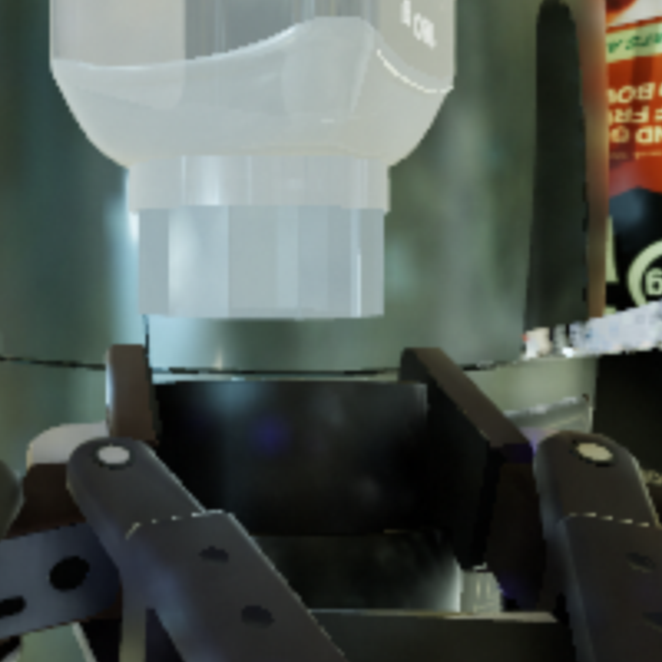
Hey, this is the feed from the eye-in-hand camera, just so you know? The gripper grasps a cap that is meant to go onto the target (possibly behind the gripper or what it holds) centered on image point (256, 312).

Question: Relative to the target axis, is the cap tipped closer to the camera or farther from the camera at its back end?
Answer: closer
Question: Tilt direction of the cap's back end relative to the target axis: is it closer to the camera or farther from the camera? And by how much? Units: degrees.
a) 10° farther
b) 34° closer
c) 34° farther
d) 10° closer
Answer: d
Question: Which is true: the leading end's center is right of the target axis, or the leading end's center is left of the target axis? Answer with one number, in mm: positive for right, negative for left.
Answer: 4
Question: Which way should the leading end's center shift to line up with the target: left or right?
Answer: left
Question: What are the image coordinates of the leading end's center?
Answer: (280, 383)
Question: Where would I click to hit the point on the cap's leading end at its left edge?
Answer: (143, 385)
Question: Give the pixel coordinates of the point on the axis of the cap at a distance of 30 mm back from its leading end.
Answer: (286, 566)
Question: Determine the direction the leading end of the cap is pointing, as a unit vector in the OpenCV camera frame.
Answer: [0.00, -0.99, 0.15]
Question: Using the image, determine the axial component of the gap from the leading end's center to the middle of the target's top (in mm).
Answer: 12 mm
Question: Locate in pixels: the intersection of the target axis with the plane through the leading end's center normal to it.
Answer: (255, 383)
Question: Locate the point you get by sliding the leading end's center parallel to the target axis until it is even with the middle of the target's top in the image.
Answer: (280, 312)
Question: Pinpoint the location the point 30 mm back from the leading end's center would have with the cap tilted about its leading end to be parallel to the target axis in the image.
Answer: (279, 559)
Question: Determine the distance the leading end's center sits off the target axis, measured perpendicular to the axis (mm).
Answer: 4 mm
